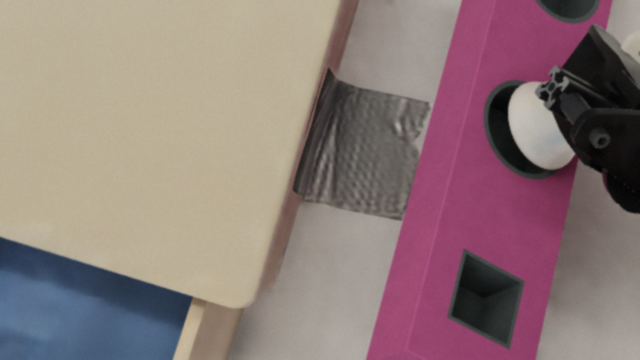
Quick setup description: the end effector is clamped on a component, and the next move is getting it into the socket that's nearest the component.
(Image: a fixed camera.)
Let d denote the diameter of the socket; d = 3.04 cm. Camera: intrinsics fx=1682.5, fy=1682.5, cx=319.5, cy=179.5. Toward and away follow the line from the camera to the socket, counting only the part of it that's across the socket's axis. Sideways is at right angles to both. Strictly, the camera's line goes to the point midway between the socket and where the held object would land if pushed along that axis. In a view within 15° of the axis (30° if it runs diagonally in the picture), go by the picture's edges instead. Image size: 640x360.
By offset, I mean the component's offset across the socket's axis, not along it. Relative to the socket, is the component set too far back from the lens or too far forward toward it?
Too far back from the lens, 3.3 mm.
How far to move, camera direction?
3.3 mm toward the camera.
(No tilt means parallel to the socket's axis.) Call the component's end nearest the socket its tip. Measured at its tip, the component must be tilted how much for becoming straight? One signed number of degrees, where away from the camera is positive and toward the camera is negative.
+7°
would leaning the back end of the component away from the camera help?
no
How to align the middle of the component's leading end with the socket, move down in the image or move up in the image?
Up
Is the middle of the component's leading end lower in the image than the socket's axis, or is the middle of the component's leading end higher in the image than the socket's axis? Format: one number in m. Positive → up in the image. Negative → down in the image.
-0.0013
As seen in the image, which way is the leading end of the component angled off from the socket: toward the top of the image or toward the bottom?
top
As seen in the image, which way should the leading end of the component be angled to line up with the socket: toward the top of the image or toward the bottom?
bottom
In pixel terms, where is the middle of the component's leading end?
x=540, y=126
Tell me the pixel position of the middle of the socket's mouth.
x=526, y=129
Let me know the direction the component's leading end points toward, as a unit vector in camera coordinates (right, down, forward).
[-0.61, 0.29, 0.74]
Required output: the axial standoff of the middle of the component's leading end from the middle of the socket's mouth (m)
0.0028
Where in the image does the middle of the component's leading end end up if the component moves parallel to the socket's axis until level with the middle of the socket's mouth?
x=534, y=129
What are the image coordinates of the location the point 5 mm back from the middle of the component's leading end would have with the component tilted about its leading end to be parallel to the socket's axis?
x=549, y=121
